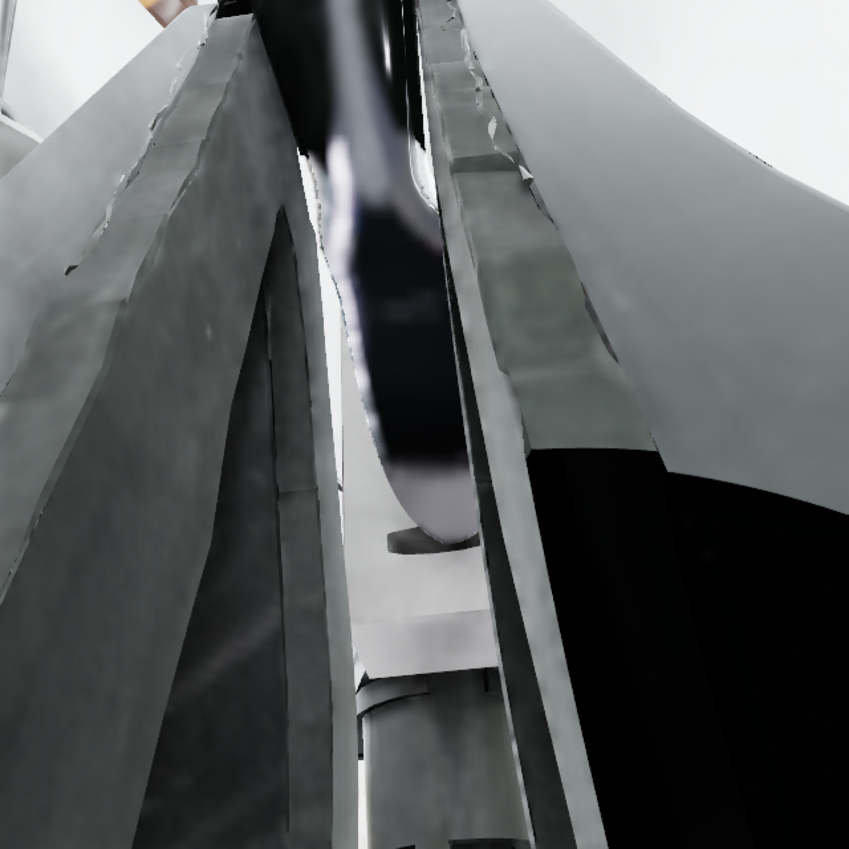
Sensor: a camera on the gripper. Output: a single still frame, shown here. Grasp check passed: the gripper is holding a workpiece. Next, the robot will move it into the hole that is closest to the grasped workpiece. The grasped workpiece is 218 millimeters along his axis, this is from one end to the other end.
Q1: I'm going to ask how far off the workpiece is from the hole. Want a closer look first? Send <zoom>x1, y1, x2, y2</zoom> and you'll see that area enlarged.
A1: <zoom>270, 310, 590, 630</zoom>
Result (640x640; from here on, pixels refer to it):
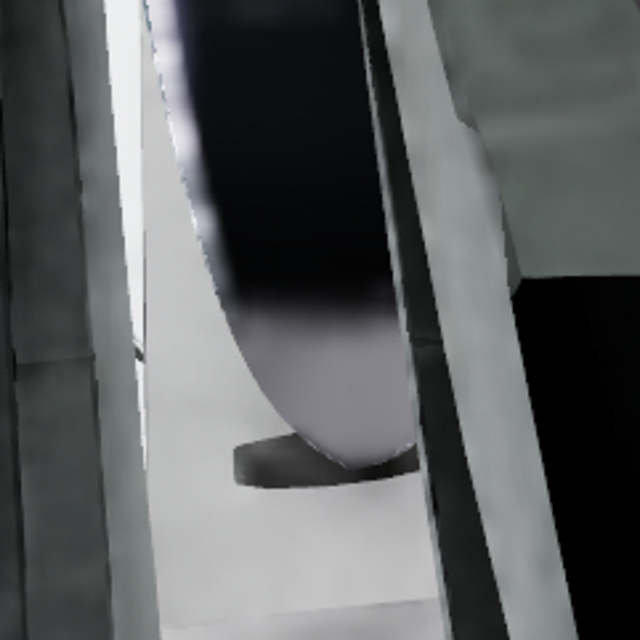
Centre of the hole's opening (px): [339, 455]
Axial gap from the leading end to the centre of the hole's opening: 0.2 mm
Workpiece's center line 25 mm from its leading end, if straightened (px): [343, 335]
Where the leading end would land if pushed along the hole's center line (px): [364, 465]
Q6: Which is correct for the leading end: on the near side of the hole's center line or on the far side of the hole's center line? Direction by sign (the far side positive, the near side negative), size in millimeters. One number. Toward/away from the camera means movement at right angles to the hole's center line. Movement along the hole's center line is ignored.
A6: -1.6
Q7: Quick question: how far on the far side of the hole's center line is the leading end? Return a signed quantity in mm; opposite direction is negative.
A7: -1.6
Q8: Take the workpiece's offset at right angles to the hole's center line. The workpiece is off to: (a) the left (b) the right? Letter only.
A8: b
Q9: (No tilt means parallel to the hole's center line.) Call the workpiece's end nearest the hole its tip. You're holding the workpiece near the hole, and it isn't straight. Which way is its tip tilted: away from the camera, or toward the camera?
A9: away
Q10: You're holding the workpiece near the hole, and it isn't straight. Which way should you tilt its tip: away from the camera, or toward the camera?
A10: toward
